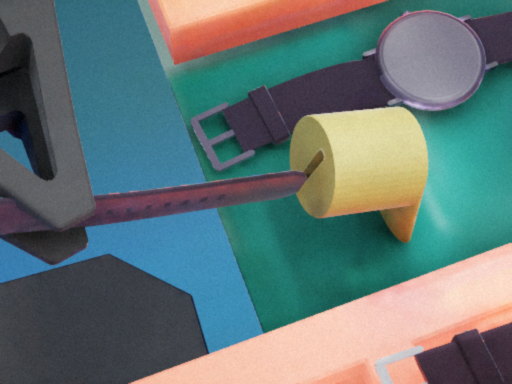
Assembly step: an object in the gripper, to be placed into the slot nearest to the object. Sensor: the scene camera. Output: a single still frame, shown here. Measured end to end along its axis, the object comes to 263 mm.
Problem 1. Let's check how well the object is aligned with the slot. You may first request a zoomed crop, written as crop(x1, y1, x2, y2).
crop(120, 40, 400, 320)
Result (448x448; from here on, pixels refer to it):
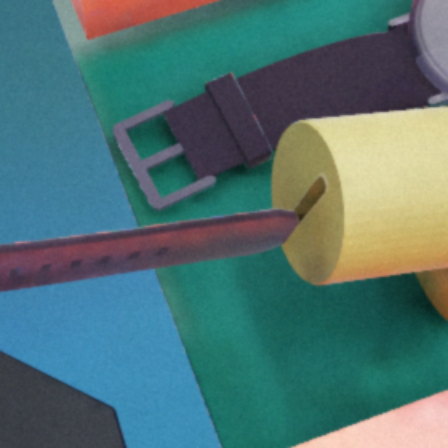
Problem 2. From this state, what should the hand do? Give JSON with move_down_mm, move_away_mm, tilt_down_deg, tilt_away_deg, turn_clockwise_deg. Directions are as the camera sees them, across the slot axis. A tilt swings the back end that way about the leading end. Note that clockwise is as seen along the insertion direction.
{"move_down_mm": -5.2, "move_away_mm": 2.2, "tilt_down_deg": 1, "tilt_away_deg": -1, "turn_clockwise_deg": 0}
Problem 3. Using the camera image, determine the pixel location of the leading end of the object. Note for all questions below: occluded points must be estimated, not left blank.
[290, 228]
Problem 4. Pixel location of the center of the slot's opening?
[306, 203]
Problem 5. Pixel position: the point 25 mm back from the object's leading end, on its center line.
[183, 239]
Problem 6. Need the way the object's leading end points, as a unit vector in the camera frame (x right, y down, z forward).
[0.93, -0.09, 0.37]
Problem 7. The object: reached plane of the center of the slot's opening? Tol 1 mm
No
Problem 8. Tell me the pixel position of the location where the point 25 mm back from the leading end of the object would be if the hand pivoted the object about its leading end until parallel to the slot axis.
[184, 241]
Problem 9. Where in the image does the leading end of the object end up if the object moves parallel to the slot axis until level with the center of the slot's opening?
[313, 226]
